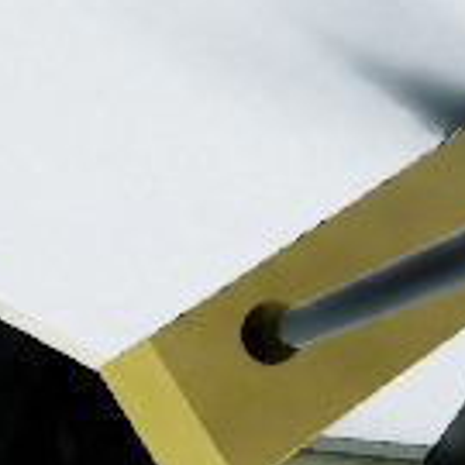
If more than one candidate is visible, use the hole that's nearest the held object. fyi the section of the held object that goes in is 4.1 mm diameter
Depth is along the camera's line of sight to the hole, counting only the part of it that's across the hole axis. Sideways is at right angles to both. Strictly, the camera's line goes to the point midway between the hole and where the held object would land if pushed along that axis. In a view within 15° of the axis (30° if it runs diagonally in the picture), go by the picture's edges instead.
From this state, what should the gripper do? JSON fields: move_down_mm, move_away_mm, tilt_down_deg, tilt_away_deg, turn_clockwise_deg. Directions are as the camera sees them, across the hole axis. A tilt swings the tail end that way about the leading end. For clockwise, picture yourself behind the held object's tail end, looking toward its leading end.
{"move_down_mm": -0.7, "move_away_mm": 2.2, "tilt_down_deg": -2, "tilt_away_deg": -4, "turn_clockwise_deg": 0}
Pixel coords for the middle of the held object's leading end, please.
(294, 328)
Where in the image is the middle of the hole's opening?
(272, 332)
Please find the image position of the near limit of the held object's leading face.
(277, 337)
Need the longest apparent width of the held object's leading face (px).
40
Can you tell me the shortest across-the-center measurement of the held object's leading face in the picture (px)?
37
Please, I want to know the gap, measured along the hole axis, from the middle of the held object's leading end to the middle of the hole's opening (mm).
13.9
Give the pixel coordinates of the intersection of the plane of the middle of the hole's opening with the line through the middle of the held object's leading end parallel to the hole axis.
(256, 348)
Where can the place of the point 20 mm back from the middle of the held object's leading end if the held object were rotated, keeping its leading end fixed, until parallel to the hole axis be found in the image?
(355, 296)
